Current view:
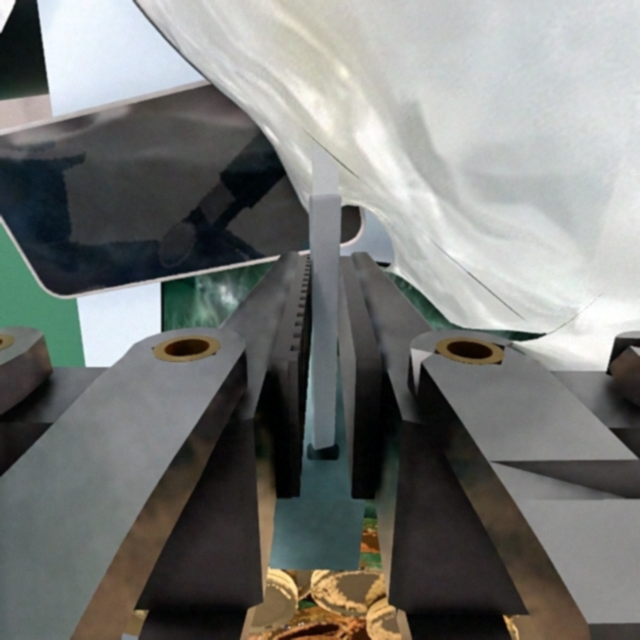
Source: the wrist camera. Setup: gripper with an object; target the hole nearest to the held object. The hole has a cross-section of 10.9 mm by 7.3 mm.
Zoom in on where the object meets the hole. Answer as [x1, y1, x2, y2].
[270, 370, 380, 480]
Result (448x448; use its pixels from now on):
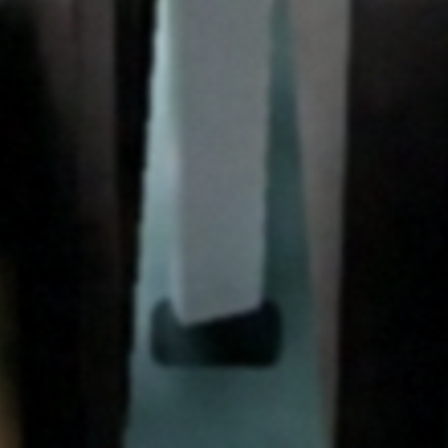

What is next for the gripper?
Roll the object 17° clockwise, as seen from its tail end. Then slide it straight in.

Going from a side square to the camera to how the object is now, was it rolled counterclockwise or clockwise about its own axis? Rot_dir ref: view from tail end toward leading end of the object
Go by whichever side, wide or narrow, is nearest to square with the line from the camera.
counterclockwise

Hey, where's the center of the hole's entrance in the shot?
x=216, y=332

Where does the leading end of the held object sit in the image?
x=216, y=304

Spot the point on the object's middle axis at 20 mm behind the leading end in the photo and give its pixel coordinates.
x=217, y=122

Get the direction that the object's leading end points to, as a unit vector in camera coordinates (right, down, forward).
[0.00, 0.84, 0.54]

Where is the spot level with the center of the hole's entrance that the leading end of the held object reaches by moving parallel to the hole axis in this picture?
x=215, y=332
